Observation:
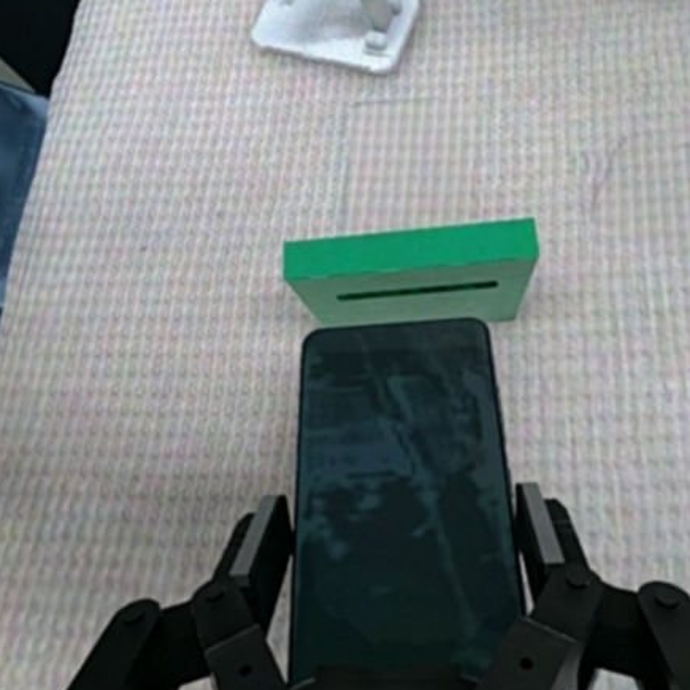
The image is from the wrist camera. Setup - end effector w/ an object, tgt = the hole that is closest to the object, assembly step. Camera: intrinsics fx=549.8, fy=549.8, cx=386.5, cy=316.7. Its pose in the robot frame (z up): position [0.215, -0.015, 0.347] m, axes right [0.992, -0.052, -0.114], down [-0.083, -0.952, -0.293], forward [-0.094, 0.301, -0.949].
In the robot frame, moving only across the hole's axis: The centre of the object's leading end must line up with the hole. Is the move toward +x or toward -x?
+x

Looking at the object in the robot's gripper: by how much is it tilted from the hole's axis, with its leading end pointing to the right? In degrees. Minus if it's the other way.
1

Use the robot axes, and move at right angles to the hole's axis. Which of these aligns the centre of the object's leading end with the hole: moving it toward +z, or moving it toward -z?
-z

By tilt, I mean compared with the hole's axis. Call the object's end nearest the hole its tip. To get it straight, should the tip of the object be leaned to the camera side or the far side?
Lean it 10° to the camera side.

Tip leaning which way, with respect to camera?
Away from the camera.

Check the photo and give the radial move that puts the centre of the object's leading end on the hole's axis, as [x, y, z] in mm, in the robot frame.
[8.3, 0.0, -32.1]

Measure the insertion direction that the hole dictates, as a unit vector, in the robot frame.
[0.00, 1.00, 0.00]

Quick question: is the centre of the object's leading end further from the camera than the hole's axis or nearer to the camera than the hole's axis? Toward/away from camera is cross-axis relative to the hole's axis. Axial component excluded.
nearer

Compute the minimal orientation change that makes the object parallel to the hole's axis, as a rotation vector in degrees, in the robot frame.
[10, 0, 0]
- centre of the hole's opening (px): [416, 291]
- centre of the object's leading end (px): [394, 324]
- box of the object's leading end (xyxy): [312, 314, 479, 333]
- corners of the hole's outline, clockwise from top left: [334, 295], [498, 280], [497, 287], [338, 301]
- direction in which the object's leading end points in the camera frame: [-0.03, -0.89, 0.46]
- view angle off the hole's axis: 70 degrees
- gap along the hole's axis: 25 mm
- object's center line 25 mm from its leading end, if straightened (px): [398, 385]
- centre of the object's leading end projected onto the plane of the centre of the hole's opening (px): [391, 266]
